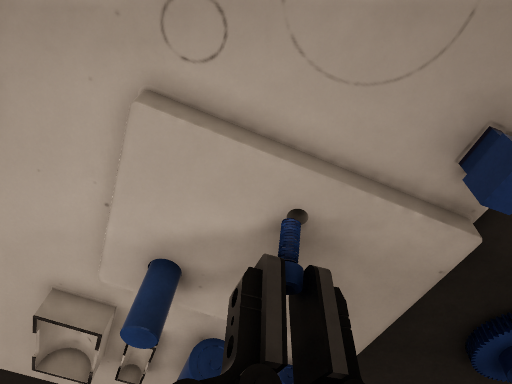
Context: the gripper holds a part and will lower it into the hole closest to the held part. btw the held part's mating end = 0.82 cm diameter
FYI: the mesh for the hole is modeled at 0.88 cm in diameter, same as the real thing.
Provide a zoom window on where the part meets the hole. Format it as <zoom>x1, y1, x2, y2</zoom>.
<zoom>220, 210, 340, 330</zoom>
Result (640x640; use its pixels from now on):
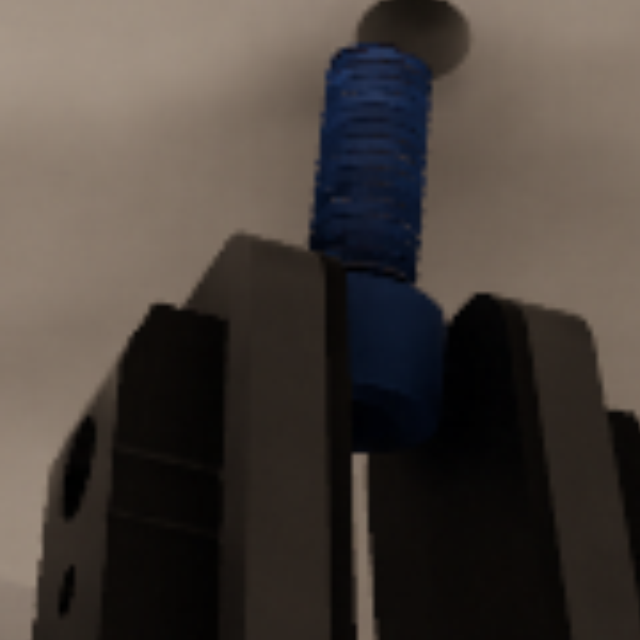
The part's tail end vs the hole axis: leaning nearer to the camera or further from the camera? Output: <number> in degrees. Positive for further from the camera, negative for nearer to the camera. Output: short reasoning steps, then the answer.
Leading end at (380,67)
20 mm back along its center line: (358,304)
If it were straight, that would be at (380,255)
The difference has a component of 58.9 px further from the camera
At about 10.1 px/mm, that's 58.9 / 10.1 = 5.8 mm
Its tail end leans asin(5.8 / 20) = 17° that way, so its leading end points nearer to the camera
=> +17
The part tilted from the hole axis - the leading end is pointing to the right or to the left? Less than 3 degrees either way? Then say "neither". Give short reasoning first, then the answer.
Leading end at (380,67)
20 mm back along its center line: (358,304)
If it were straight, that would be at (380,255)
The difference has a component of 23.6 px to the left
At about 14.39 px/mm, that's 23.6 / 14.39 = 1.6 mm
Its tail end leans asin(1.6 / 20) = 5° that way, so its leading end points to the right
=> right
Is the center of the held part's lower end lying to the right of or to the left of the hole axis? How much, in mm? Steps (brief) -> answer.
Leading end at (380,67), hole at (413,39)
Gap along the axis ≈ 3.1 mm
Pushed straight in, it lands at (379,42)
Its miss has a component of 33.3 px to the left
Scale that way ≈ 12.78 px/mm
Offset = 33.3 / 12.78 = 2.6 mm
=> left, 2.6 mm
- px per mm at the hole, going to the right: 12.8
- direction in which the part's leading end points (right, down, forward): [0.14, -0.79, 0.60]
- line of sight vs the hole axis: 39 degrees
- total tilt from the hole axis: 18 degrees
